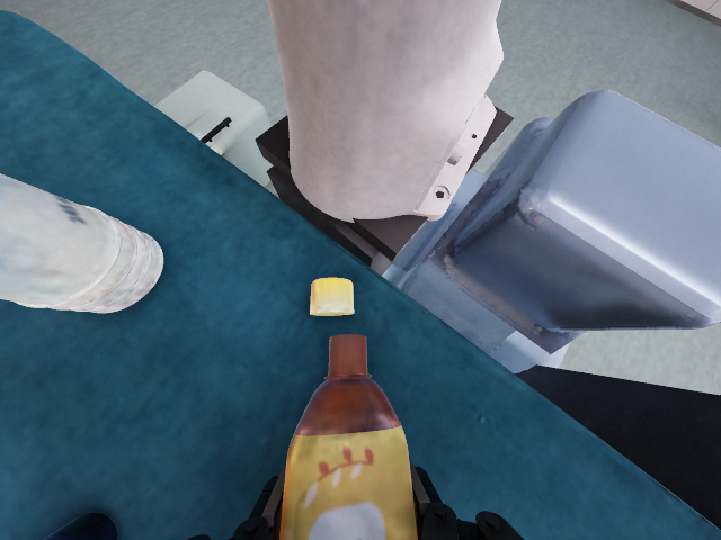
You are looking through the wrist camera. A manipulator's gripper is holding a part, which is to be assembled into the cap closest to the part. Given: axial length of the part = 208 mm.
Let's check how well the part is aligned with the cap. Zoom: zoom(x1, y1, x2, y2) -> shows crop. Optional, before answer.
zoom(250, 280, 490, 520)
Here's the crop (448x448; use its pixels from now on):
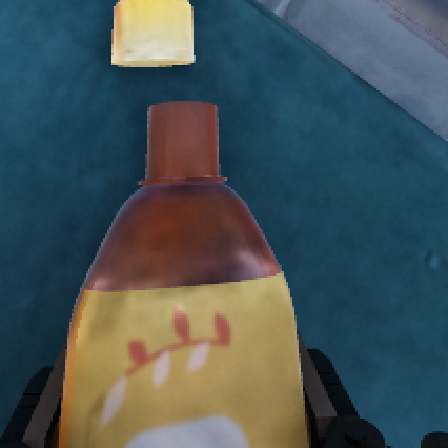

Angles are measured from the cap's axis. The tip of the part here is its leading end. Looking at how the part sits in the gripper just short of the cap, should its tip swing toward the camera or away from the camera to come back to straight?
Its tip should swing 11° toward the camera.

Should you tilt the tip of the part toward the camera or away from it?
toward
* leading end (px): (182, 107)
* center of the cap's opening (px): (153, 63)
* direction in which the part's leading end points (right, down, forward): [-0.04, -0.89, 0.45]
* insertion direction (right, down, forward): [-0.03, -0.96, 0.27]
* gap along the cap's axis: 16.6 mm
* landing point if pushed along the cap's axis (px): (182, 61)
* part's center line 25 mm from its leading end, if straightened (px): (184, 182)
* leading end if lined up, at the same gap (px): (153, 108)
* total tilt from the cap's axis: 11°
